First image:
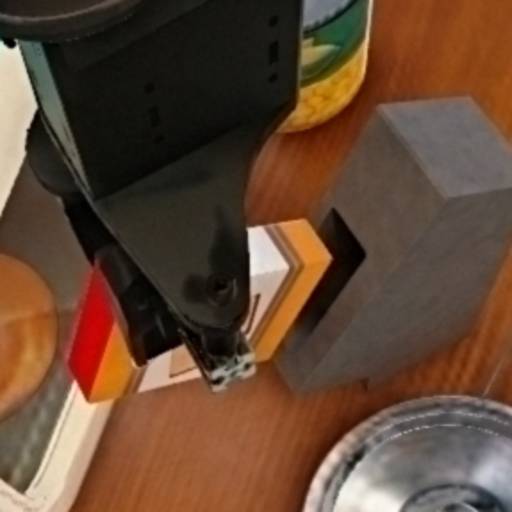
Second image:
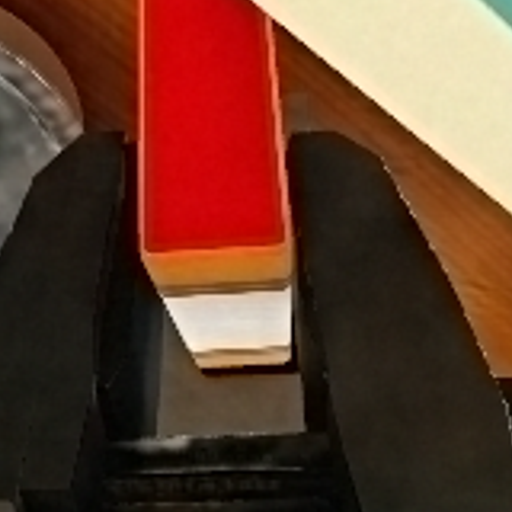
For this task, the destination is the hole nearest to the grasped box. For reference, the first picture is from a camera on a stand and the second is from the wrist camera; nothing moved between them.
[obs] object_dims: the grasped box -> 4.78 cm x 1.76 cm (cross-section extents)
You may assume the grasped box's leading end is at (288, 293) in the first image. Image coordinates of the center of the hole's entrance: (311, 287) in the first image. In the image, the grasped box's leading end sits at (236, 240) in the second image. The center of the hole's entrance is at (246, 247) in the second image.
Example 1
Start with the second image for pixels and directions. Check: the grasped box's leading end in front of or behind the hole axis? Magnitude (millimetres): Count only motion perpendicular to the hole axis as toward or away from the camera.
In front, 1.7 mm
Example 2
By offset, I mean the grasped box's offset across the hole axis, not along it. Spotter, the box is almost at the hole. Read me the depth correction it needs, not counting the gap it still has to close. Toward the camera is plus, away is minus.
-1.7 mm
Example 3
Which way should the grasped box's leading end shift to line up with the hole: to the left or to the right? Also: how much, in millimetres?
Right, 1.8 mm
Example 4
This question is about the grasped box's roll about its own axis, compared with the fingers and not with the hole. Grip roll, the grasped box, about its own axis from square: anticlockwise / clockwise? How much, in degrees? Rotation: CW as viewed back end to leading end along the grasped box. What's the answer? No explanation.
Anticlockwise, 0.8°
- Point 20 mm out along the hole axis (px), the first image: (264, 297)
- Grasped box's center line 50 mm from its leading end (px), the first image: (157, 321)
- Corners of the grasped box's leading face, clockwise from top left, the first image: (306, 216), (336, 258), (271, 359), (248, 321)
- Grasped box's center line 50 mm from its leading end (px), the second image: (219, 140)
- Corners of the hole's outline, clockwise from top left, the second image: (196, 139), (286, 134), (305, 372), (200, 376)
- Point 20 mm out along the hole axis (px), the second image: (242, 218)
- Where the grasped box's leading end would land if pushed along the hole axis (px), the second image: (239, 256)
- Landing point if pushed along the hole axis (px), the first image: (316, 287)
